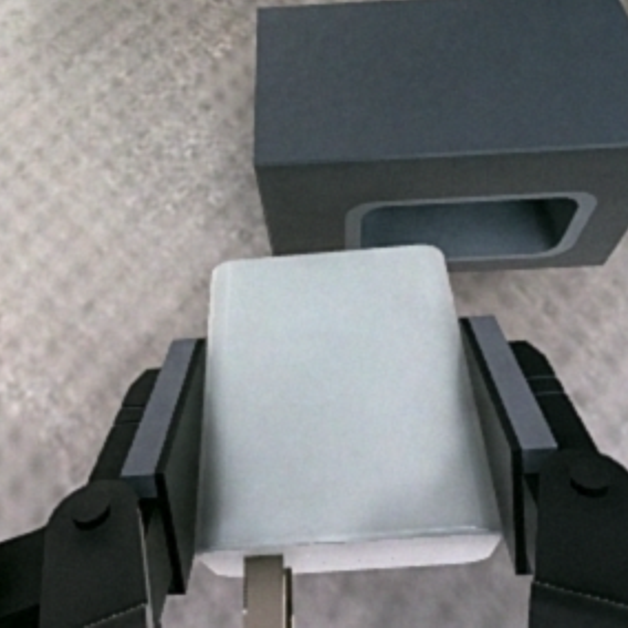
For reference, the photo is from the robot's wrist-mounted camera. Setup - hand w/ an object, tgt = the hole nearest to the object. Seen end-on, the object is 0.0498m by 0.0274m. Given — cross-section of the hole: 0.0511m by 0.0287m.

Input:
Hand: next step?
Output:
Tilt the object's tail end 4° away from the camera, pivoting on its leading end. Shift the object 32.8 mm right and 12.2 mm away from the camera. Then slide it straight in.

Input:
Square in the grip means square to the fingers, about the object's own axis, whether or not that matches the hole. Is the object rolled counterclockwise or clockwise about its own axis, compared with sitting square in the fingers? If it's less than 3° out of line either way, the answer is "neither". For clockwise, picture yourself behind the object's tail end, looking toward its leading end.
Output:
neither

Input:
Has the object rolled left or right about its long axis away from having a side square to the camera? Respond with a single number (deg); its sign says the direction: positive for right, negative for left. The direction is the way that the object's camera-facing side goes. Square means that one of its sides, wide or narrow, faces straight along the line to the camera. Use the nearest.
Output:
-2
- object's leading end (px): [329, 282]
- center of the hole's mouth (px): [464, 231]
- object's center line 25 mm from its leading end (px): [337, 399]
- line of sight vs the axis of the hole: 63°
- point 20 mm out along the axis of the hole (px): [480, 310]
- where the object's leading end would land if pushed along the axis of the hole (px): [325, 222]
